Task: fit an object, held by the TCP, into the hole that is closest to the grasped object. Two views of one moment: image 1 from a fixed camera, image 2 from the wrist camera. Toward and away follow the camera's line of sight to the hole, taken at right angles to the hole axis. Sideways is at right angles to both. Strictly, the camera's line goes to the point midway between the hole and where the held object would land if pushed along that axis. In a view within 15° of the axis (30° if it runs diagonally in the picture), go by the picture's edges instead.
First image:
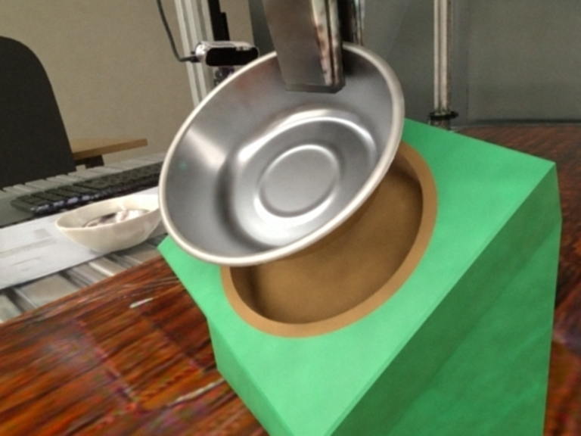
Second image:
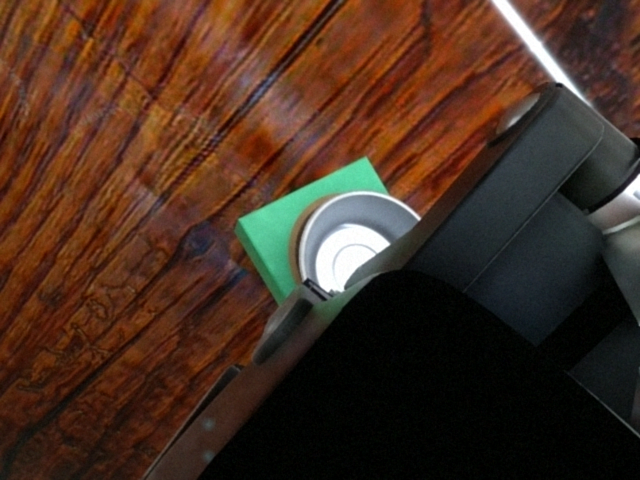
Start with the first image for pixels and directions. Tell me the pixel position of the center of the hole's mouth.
[315, 221]
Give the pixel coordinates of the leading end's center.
[298, 180]
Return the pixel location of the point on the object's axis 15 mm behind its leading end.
[276, 152]
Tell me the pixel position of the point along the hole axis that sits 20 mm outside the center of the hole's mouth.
[283, 183]
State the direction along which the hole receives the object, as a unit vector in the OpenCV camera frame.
[0.50, 0.54, 0.68]
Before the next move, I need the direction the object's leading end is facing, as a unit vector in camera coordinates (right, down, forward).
[0.43, 0.48, 0.77]
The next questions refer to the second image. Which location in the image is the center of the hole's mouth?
[351, 254]
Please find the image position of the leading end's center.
[359, 271]
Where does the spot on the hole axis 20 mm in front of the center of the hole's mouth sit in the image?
[368, 248]
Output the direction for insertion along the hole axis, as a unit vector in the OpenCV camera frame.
[-0.35, 0.21, 0.91]
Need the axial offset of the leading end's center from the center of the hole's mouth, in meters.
0.0091 m
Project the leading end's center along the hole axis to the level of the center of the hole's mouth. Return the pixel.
[351, 273]
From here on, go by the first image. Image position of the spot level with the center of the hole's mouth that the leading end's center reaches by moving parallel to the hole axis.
[311, 197]
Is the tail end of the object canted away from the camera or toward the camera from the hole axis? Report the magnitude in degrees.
toward, 7.4°
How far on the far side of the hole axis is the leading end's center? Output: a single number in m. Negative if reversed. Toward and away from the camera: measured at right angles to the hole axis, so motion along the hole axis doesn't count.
0.0100
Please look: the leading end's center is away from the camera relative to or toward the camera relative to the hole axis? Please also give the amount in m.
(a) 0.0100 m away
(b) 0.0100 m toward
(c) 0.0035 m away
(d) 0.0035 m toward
a
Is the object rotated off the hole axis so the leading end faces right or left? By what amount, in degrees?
left, 0.9°
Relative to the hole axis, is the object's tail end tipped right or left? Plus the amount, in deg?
right, 0.9°
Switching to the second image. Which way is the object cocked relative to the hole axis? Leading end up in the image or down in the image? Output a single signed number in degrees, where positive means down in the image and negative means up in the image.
7.3
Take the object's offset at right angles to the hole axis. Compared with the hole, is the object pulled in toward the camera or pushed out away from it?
Pulled in
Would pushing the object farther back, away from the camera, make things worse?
No
